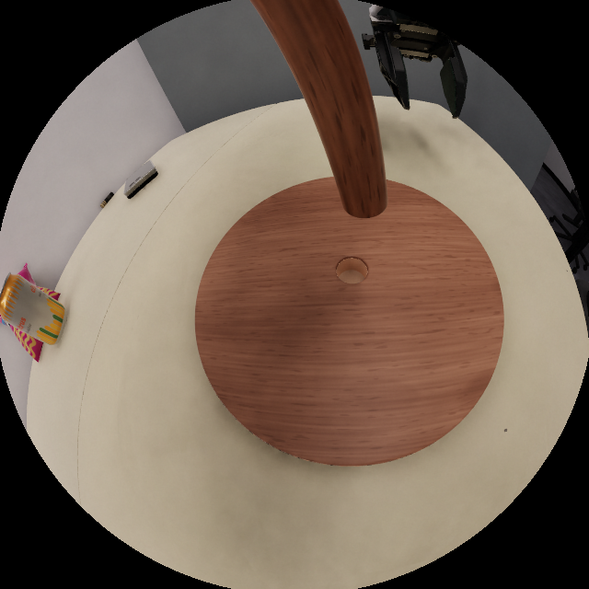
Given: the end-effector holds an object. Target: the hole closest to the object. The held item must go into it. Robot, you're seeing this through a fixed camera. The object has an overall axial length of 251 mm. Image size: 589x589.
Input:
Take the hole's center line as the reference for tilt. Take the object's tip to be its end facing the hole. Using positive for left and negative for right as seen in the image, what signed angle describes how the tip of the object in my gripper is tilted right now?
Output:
-8°
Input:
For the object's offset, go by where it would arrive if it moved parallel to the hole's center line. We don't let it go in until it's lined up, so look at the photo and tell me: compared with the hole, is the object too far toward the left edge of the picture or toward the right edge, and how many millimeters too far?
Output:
Toward the right edge, 3.6 mm
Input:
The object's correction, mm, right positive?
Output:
-3.6 mm
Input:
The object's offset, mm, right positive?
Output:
3.6 mm
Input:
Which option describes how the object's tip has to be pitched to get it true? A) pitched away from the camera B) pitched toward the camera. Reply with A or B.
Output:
B
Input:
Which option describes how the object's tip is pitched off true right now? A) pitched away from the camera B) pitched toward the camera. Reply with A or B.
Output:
A
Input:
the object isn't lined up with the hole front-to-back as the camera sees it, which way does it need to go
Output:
back, away from the camera
